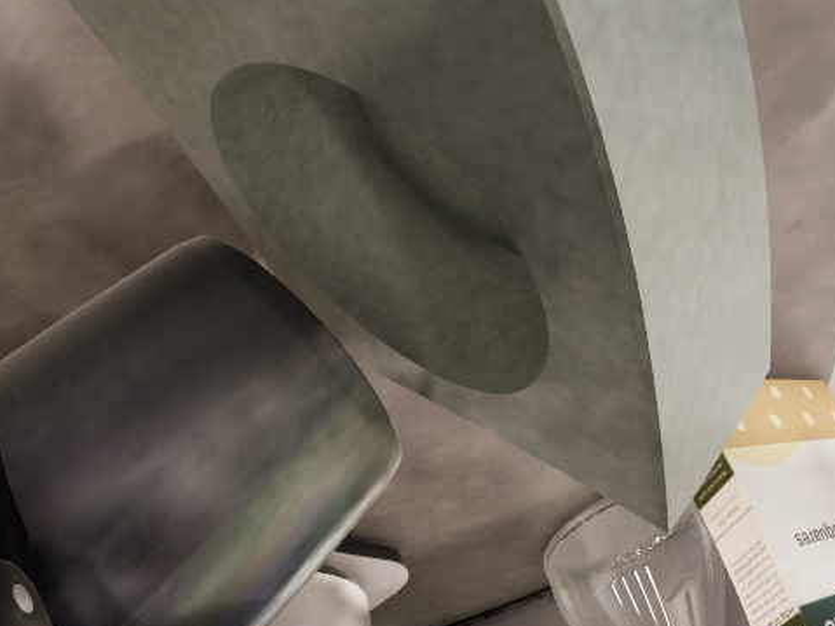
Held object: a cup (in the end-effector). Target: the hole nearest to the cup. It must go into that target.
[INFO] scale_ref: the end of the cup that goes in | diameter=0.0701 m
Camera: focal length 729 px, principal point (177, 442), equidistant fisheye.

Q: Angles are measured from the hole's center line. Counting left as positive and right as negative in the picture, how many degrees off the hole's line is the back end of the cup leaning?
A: 4°

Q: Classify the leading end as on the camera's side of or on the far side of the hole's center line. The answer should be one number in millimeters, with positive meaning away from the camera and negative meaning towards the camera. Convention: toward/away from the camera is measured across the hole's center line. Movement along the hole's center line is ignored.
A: +22.4

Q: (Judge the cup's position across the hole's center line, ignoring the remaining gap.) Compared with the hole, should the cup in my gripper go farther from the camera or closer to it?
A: It should go closer to the camera.

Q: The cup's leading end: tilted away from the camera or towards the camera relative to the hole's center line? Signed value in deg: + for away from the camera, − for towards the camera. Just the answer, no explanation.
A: -1

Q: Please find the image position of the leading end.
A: (295, 353)

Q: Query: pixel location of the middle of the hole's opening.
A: (367, 241)

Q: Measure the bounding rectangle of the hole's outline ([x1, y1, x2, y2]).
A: [210, 62, 549, 394]

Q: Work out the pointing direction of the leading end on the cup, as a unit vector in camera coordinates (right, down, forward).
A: [0.74, -0.67, 0.02]

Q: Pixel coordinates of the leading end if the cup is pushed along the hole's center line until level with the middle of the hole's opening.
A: (354, 290)
